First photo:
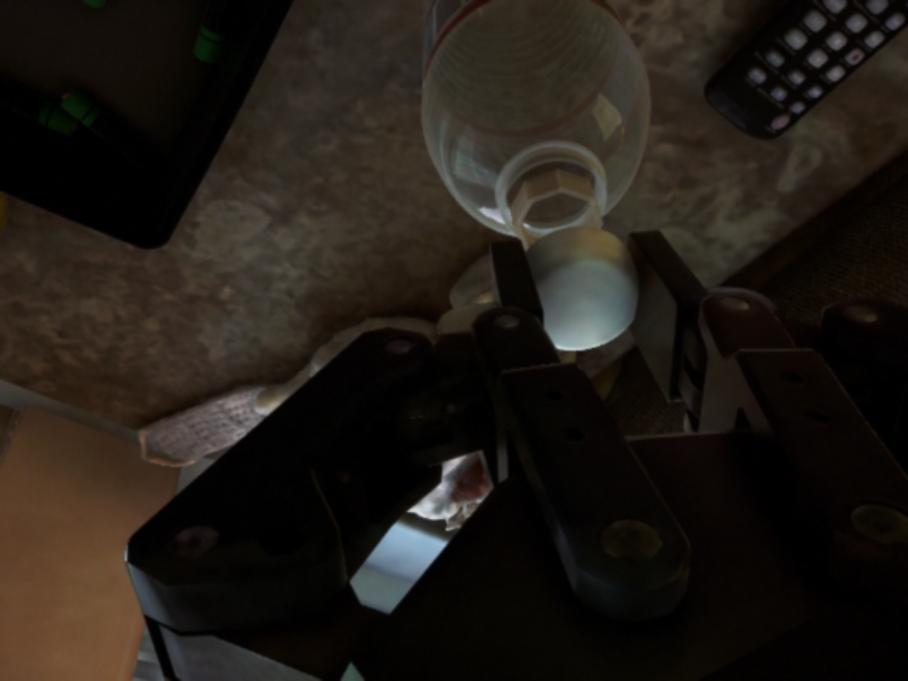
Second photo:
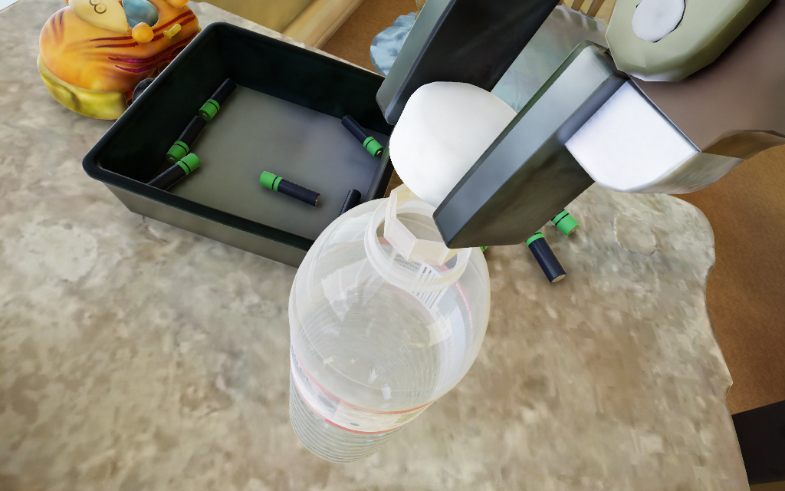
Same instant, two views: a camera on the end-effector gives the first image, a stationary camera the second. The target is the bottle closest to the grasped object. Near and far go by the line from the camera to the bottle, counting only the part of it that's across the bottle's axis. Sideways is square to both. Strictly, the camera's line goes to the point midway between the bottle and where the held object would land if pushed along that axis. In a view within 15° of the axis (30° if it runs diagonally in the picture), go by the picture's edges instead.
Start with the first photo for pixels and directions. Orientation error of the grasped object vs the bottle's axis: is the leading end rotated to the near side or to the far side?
far side
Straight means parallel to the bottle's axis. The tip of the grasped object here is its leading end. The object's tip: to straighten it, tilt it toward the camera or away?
Toward, by 7°.
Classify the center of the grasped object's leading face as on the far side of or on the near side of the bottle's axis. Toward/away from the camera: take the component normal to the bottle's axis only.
far side
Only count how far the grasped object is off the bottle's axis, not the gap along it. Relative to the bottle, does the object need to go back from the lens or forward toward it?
Forward toward the lens, 1.6 mm.
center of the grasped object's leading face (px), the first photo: (573, 278)
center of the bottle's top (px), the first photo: (558, 225)
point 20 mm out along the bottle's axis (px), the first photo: (570, 280)
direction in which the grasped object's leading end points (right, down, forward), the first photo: [-0.05, -0.61, 0.79]
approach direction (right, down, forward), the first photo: [-0.03, -0.71, 0.70]
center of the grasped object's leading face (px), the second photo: (451, 164)
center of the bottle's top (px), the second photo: (432, 211)
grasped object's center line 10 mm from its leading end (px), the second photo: (474, 127)
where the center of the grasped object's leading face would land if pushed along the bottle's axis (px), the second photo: (428, 215)
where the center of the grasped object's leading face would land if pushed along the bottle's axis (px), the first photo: (562, 230)
